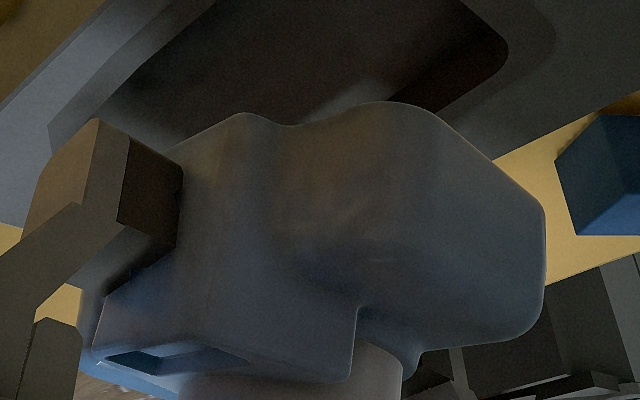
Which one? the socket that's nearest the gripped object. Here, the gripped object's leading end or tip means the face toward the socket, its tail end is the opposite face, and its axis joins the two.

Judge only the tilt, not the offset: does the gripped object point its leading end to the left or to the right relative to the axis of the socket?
right
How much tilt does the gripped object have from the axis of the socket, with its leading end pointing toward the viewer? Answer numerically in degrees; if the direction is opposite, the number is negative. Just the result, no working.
-0.9
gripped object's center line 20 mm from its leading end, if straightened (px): [297, 309]
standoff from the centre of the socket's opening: 21.9 mm
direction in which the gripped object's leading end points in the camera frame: [0.14, -0.87, 0.47]
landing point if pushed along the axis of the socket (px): [277, 111]
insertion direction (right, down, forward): [-0.11, -0.88, 0.46]
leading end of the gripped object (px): [287, 207]
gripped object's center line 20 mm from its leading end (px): [269, 308]
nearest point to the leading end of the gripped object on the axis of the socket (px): [283, 209]
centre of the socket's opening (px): [274, 112]
